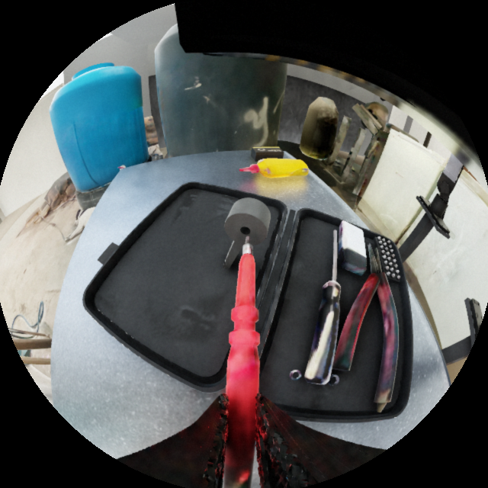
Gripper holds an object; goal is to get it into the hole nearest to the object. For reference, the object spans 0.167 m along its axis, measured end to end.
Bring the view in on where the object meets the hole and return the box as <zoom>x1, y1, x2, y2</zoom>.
<zoom>210, 200, 310, 300</zoom>
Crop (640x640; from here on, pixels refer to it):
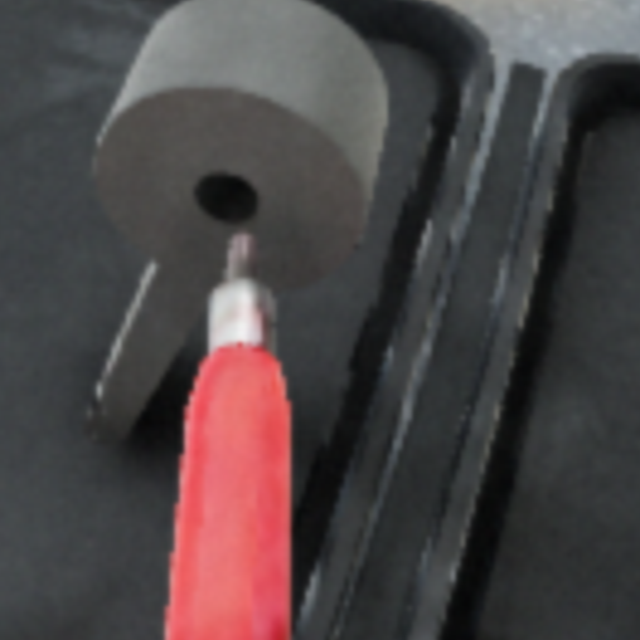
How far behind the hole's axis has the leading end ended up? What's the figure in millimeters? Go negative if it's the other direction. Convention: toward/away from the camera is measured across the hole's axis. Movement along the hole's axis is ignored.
2.1
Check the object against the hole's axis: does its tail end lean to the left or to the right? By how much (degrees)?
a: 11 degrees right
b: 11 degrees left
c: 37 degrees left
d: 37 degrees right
a
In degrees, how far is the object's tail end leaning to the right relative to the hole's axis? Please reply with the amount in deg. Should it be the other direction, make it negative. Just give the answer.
11
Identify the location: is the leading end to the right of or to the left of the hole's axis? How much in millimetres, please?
right, 3.4 mm
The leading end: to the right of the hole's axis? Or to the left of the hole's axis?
right
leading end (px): (244, 241)
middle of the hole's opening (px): (226, 198)
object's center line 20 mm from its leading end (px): (239, 386)
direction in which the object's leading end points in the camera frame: [0.04, -0.75, 0.66]
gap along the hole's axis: 3.5 mm
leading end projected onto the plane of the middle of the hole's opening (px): (250, 220)
